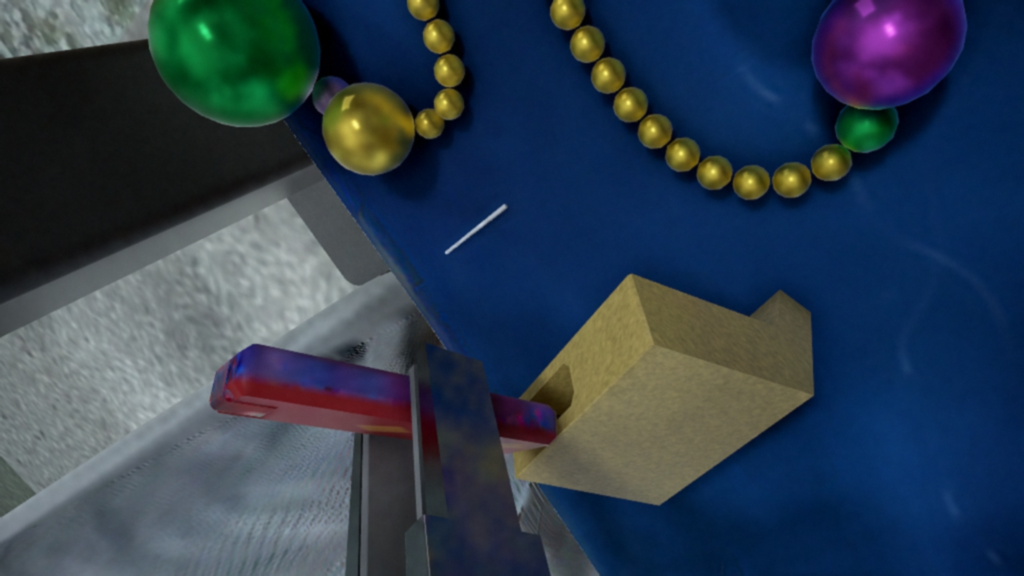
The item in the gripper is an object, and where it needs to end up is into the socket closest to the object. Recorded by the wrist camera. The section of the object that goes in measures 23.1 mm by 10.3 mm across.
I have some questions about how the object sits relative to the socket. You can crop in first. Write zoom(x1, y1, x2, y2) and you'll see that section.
zoom(170, 106, 640, 576)
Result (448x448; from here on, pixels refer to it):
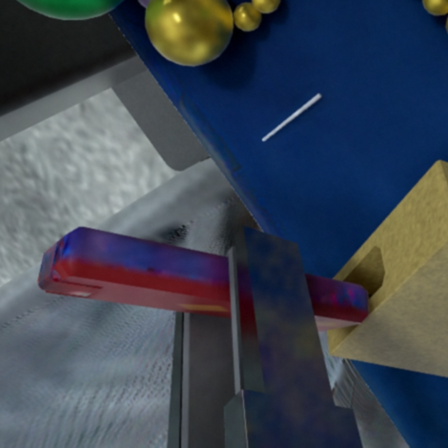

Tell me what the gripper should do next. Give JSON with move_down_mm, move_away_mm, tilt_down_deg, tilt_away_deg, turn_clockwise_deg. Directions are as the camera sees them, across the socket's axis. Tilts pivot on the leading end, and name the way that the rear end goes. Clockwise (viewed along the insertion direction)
{"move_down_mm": -7.4, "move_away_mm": -0.1, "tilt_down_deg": -2, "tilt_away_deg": 11, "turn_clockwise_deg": -20}

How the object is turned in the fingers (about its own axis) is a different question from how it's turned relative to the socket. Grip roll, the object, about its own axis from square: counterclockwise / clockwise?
clockwise

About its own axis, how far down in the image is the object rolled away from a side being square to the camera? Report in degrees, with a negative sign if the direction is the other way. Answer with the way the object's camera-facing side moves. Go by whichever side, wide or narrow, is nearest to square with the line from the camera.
-14
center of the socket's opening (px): (358, 286)
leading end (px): (345, 310)
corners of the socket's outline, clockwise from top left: (379, 240), (386, 281), (338, 329), (334, 290)
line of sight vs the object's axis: 51°
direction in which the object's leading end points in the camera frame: [0.79, 0.27, 0.55]
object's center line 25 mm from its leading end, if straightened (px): (265, 292)
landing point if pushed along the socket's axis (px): (352, 311)
